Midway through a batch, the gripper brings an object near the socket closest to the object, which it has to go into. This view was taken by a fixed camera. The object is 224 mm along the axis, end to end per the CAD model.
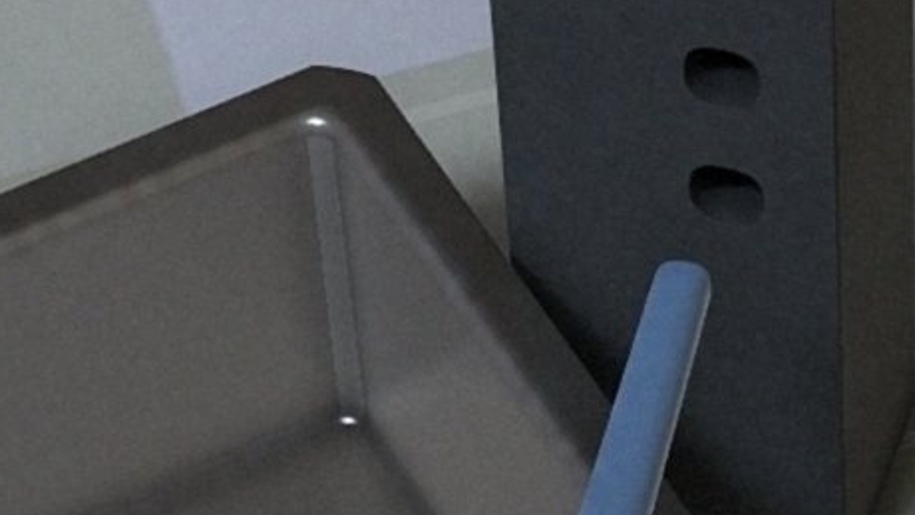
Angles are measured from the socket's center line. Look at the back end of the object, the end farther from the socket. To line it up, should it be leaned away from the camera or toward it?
Away
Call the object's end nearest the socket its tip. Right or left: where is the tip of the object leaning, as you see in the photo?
left
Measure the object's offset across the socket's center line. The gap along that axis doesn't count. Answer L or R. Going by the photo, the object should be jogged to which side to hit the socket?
L
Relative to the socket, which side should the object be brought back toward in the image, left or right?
Left
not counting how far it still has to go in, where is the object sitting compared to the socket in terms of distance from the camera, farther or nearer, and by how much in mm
nearer, 2 mm
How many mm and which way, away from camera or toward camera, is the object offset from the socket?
2 mm toward the camera.
